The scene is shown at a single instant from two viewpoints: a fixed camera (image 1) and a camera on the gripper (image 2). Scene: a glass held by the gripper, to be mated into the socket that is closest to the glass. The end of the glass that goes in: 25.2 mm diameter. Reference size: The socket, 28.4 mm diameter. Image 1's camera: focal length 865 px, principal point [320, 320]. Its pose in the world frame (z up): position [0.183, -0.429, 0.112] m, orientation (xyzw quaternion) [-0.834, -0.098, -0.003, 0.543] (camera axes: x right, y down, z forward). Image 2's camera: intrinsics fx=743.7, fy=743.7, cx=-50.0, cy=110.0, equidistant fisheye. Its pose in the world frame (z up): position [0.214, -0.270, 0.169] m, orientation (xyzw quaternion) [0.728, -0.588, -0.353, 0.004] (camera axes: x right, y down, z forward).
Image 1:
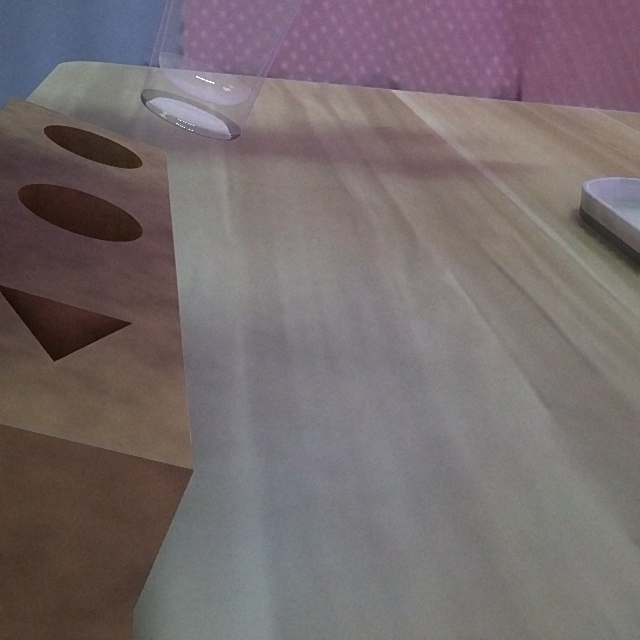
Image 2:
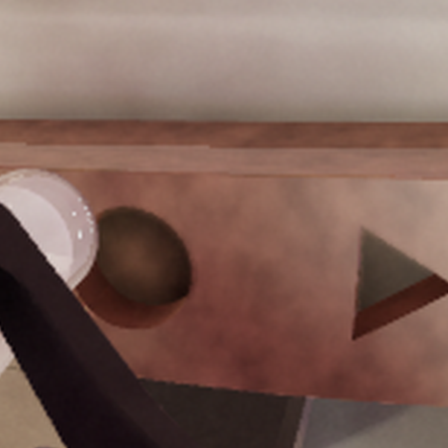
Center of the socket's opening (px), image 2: [128, 269]
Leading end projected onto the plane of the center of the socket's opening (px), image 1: [151, 223]
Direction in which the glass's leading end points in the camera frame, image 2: [0.52, -0.14, 0.84]
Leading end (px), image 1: [189, 120]

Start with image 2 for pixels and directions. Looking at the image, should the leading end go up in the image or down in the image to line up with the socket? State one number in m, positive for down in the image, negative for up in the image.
0.016

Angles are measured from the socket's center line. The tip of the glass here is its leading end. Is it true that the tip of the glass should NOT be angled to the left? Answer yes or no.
yes

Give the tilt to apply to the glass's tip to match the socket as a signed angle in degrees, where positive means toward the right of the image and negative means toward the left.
+2°
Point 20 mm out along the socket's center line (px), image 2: [93, 303]
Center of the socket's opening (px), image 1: [82, 211]
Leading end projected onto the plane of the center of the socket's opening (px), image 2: [94, 195]
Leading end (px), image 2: [40, 230]
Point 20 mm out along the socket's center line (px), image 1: [109, 129]
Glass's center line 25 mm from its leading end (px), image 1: [227, 14]
